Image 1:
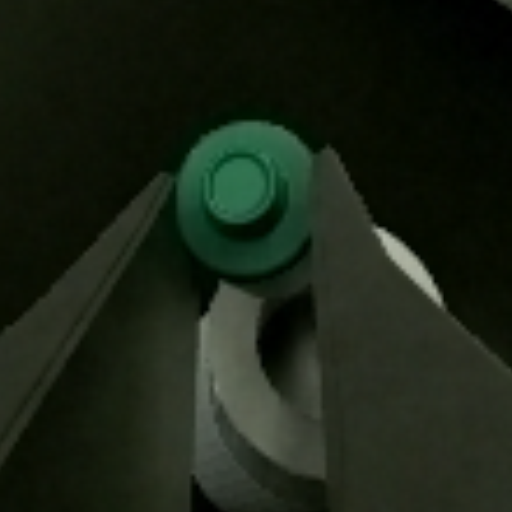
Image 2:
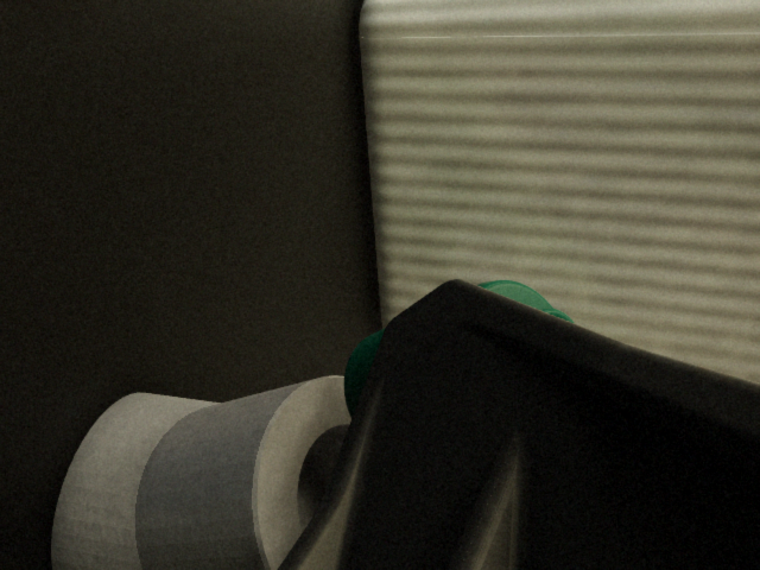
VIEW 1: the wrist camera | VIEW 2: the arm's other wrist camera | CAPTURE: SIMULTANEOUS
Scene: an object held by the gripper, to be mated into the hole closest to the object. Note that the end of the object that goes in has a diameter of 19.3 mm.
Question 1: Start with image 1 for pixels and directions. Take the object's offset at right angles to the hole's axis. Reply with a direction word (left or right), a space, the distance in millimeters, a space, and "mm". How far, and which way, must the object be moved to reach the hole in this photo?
right 10.8 mm

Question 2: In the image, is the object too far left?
Yes

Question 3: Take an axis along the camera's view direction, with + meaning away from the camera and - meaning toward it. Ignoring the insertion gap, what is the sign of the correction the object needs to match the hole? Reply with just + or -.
-

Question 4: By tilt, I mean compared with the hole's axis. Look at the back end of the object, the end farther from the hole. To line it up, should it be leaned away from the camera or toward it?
Away

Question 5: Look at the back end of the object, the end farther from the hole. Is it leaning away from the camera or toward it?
Toward it

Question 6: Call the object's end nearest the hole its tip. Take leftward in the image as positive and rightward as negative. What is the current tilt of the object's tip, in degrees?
-8.8°

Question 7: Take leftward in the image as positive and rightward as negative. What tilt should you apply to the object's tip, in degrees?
8.8°

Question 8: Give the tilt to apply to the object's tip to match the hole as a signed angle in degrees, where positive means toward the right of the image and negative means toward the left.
-8.8°
